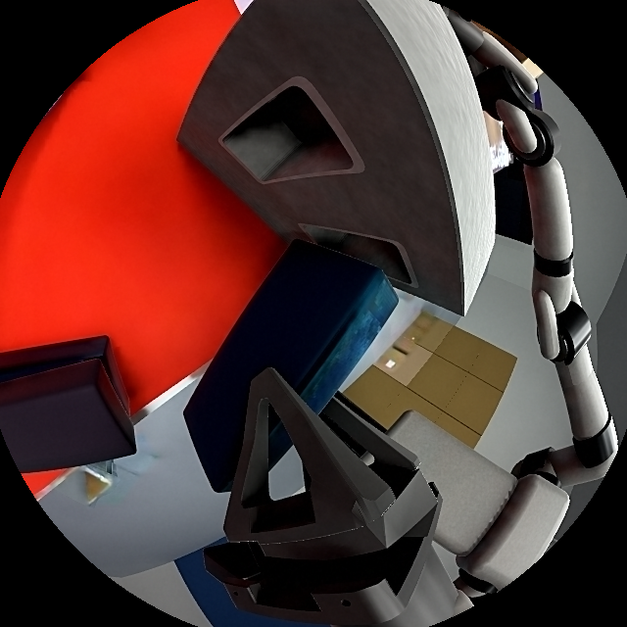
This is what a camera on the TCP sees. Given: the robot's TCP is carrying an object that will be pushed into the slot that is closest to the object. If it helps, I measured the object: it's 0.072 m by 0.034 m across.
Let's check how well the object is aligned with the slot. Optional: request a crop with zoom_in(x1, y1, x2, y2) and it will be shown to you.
zoom_in(160, 150, 530, 520)
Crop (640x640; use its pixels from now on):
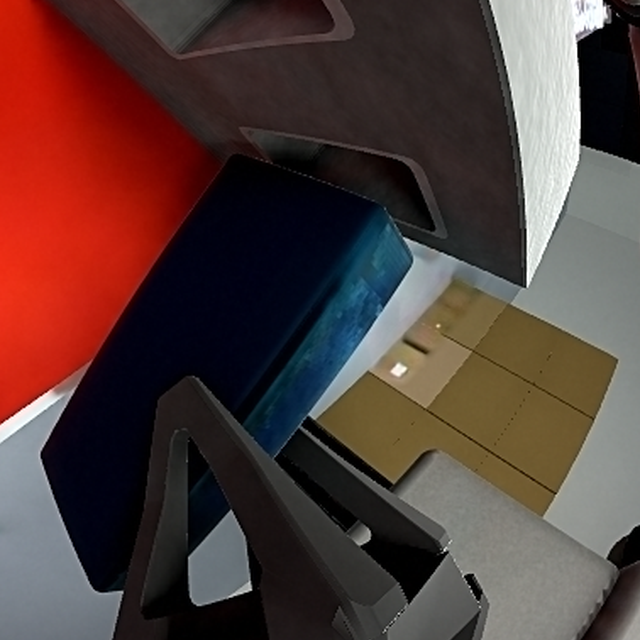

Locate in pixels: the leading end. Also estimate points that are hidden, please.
(319, 196)

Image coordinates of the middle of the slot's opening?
(334, 174)

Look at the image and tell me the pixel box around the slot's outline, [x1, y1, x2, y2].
[244, 129, 438, 234]

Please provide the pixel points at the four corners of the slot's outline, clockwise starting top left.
(244, 129), (408, 162), (438, 234), (290, 183)

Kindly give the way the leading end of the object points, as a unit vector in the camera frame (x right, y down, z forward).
[0.57, -0.82, -0.01]

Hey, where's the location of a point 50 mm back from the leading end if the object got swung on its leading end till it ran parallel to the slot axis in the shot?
(233, 318)

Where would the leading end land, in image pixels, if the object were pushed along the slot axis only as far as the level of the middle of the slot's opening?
(334, 175)

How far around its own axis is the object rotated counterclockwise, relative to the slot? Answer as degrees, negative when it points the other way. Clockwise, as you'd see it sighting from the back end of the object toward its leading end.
-1

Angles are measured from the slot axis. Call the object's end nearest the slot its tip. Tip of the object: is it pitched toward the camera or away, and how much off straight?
Toward, 4°

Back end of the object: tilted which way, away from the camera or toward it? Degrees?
Away from the camera, 4°

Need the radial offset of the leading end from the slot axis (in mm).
0 mm
